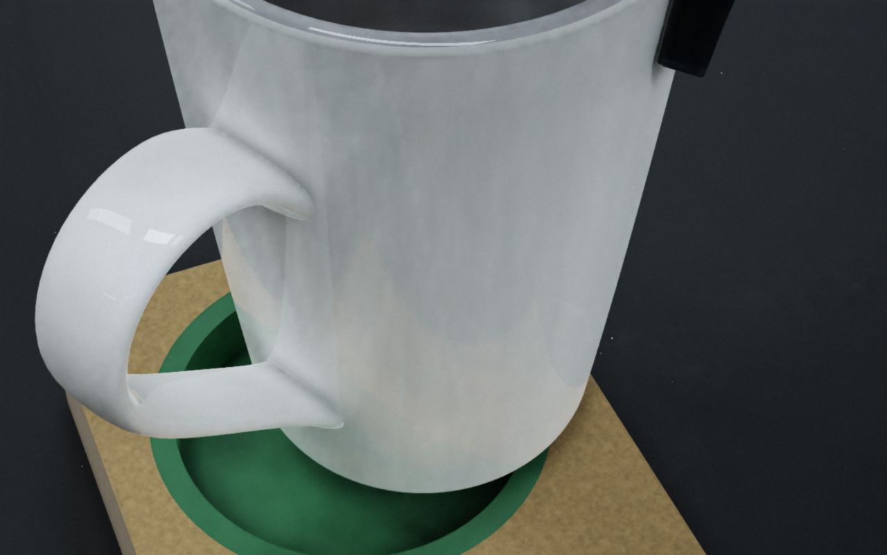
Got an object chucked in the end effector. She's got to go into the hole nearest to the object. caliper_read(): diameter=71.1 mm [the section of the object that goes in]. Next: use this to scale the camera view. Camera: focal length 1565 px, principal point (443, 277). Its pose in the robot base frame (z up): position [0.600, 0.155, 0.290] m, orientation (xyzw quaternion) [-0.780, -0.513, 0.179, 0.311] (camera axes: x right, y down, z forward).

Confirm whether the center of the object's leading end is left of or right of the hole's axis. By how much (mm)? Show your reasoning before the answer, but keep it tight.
Lower end at (422, 349), hole at (352, 406)
Gap along the axis ≈ 5.6 mm
Pushed straight in, it lands at (421, 366)
Its miss has a component of 68.7 px right
Scale that way ≈ 4.84 px/mm
Offset = 68.7 / 4.84 = 14.2 mm
Final answer: 14.2 mm right
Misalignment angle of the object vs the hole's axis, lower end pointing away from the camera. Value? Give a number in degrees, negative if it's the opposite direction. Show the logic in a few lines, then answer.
Lower end at (422, 349)
50 mm back along its center line: (423, 192)
If it were straight, that would be at (430, 176)
The difference has a component of 15.6 px toward the camera
At about 3.87 px/mm, that's 15.6 / 3.87 = 4.0 mm
Its tail end leans asin(4.0 / 50) = 5° that way, so its lower end points away from the camera
Final answer: +5
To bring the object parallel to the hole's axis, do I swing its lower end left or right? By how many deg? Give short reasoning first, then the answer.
Lower end at (422, 349)
50 mm back along its center line: (423, 192)
If it were straight, that would be at (430, 176)
The difference has a component of 6.8 px left
At about 5.49 px/mm, that's 6.8 / 5.49 = 1.2 mm
Its tail end leans asin(1.2 / 50) = 1° that way, so its lower end points right
Final answer: 1 degree left
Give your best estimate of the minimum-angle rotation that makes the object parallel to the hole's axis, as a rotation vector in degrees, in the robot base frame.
[-3, -4, 0]
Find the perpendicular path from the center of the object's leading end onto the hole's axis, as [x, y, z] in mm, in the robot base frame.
[4.2, -17.4, 0.0]
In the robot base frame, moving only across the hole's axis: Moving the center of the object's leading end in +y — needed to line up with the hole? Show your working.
Move right ≈ -14.2 mm, along [0.40, 0.91, 0.00]
Move away from the camera ≈ -10.9 mm, along [-0.91, 0.40, 0.00]
y: -14.2 × 0.91 + -10.9 × 0.4 = -17.3 mm
Final answer: no
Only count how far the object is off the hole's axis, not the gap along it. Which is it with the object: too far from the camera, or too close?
Too far from the camera, 10.9 mm.
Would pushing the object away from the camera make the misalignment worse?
Yes
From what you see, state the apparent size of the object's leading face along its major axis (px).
334
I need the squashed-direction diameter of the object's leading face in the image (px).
274
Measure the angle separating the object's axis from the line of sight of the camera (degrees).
35
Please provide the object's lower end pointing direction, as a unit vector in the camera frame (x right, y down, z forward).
[-0.02, 0.61, 0.80]
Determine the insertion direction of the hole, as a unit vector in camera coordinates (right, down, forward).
[-0.04, 0.67, 0.74]
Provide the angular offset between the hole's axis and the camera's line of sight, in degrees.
37
